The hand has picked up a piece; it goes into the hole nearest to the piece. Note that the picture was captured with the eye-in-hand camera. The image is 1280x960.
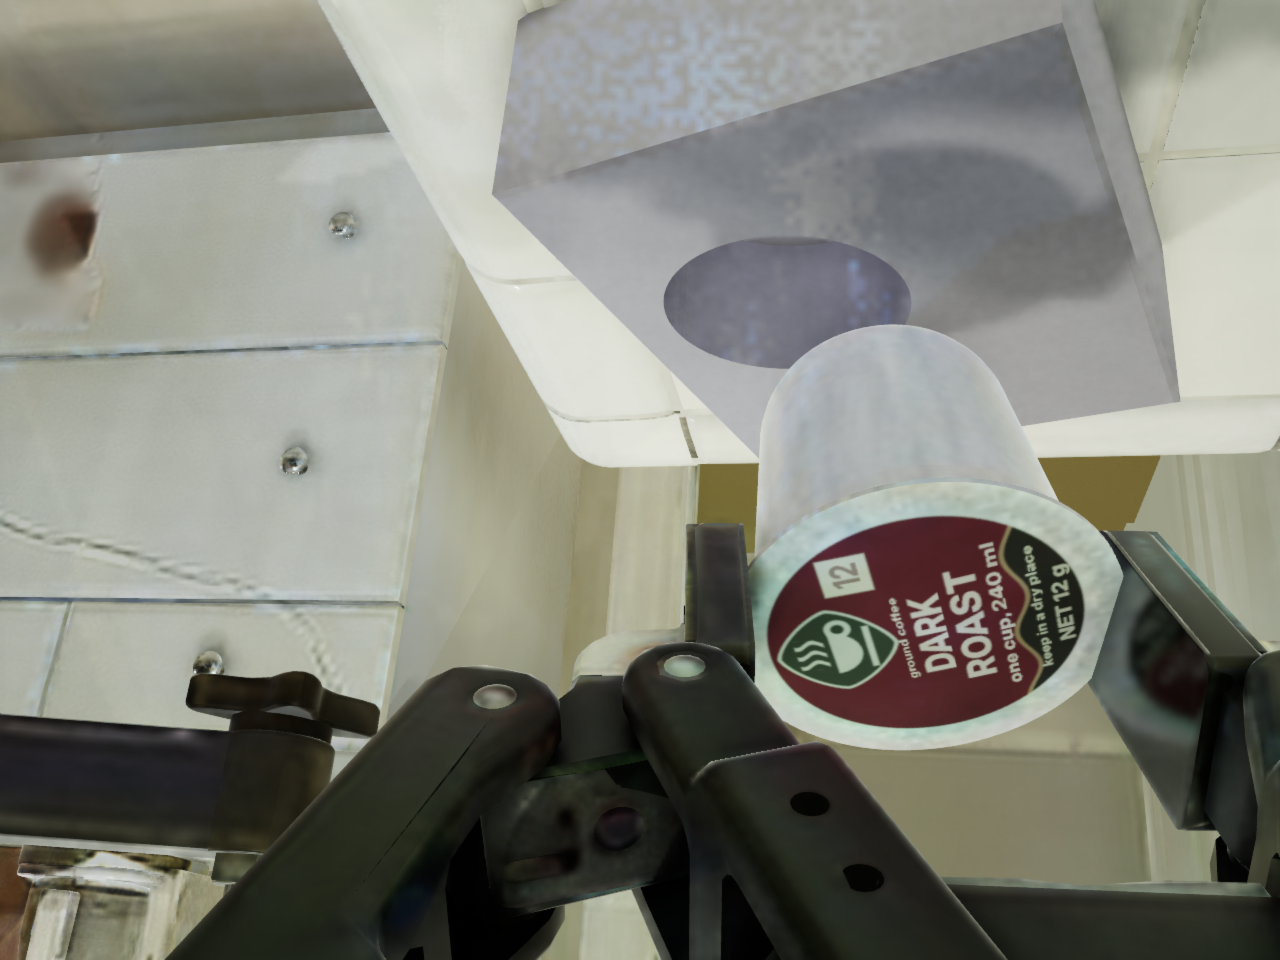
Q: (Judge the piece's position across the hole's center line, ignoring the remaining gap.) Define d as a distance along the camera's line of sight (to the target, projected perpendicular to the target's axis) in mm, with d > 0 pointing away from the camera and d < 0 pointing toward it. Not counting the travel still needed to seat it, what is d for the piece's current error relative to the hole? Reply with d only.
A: -9.5
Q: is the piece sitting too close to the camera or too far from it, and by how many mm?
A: too close to the camera, 9.5 mm
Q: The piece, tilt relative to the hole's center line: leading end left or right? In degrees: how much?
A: Left, 6°
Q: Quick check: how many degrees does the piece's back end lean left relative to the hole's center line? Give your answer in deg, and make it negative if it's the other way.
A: -6
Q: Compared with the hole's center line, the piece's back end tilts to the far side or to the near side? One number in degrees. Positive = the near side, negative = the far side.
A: 25
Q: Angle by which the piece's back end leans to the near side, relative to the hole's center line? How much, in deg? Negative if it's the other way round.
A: 25
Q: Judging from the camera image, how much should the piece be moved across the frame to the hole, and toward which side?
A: 15.5 mm toward the left
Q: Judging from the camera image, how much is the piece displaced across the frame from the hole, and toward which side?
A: 15.5 mm toward the right
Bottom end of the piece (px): (879, 413)
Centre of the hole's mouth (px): (785, 308)
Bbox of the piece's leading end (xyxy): [766, 319, 993, 497]
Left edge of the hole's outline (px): (664, 309)
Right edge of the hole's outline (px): (911, 307)
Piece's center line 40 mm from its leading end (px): (915, 597)
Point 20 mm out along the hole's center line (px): (782, 409)
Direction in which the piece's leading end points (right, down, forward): [0.02, -0.65, 0.76]
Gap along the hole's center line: 25.6 mm
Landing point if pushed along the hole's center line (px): (878, 276)
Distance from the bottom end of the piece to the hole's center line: 18.2 mm
